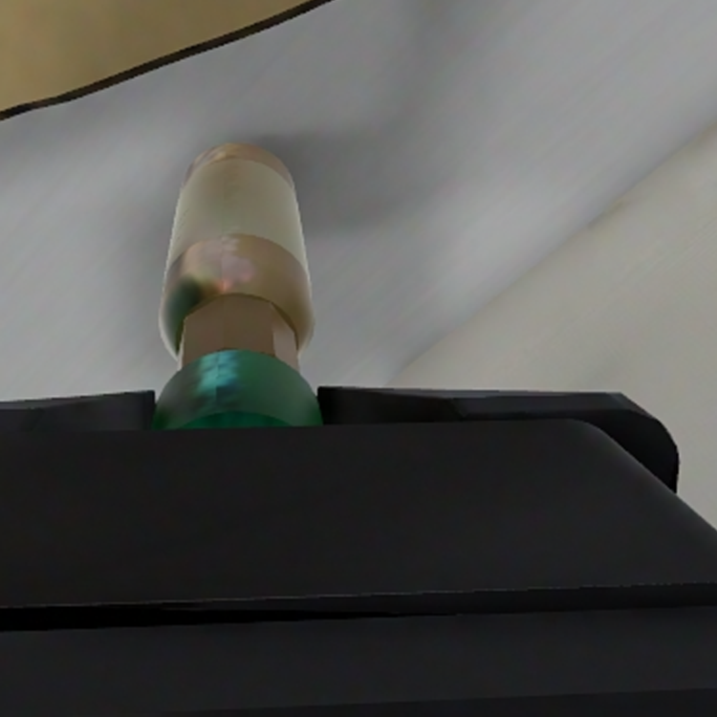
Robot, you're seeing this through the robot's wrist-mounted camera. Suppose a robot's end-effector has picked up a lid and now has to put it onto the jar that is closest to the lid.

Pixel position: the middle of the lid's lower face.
(238, 424)

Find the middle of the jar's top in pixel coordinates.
(237, 398)

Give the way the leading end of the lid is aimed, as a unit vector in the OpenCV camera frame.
[-0.04, -0.29, 0.95]

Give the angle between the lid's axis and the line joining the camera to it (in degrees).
32.4 degrees

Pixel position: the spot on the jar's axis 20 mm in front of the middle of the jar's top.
(239, 472)

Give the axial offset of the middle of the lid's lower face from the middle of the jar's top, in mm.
11.5 mm

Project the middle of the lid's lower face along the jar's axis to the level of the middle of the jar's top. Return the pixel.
(237, 384)

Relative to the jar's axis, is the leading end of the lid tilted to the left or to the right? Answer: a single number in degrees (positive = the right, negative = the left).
-0.3

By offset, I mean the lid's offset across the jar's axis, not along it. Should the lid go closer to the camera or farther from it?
Farther

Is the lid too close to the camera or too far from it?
Too close

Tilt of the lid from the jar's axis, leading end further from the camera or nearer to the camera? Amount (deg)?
further, 9.9 degrees

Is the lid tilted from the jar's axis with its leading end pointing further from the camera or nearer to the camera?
further

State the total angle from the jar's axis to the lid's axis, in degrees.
9.9 degrees
